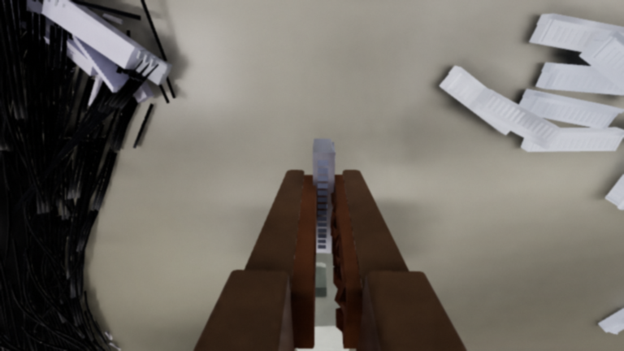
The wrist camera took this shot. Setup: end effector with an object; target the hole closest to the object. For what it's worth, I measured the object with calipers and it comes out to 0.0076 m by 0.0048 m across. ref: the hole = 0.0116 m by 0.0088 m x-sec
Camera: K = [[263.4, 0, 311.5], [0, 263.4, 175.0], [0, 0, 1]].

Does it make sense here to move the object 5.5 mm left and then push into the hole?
No. Tilt the object's back end 9° left and 7° to the near side, pivoting on its leading end. Then make that move, and slide it straight in.
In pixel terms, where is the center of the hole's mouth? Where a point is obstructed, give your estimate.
[312, 279]
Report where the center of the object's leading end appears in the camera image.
[322, 242]
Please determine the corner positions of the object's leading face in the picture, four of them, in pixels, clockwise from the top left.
[314, 232], [330, 233], [331, 253], [313, 253]
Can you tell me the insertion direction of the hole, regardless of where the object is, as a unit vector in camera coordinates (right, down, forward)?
[0.14, 0.73, 0.67]
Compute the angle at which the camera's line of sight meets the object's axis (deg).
42
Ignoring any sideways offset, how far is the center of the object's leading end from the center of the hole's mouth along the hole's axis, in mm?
17.4 mm
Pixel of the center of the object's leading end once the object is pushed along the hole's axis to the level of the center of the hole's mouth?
[328, 272]
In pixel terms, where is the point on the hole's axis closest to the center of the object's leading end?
[304, 250]
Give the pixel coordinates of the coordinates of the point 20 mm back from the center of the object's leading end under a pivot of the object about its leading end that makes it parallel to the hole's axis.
[312, 194]
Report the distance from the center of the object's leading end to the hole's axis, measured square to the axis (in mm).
5.6
